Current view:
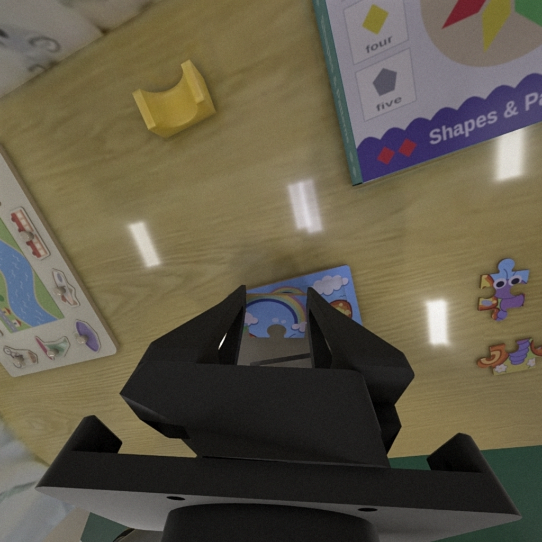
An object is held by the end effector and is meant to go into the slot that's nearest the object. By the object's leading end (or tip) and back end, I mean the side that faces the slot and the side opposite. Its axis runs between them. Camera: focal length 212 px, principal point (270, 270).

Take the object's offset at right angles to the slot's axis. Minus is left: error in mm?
-4 mm
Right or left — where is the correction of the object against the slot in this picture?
Right
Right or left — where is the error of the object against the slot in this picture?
Left
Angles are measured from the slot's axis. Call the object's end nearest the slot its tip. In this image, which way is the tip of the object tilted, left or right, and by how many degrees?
Left, 16 degrees
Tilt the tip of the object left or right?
Right
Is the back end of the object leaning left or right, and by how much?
Right, 16°
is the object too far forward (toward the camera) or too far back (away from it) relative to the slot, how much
too far back, 5 mm
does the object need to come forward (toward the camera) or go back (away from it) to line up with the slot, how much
forward, 5 mm
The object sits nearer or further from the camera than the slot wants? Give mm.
Further, 5 mm.
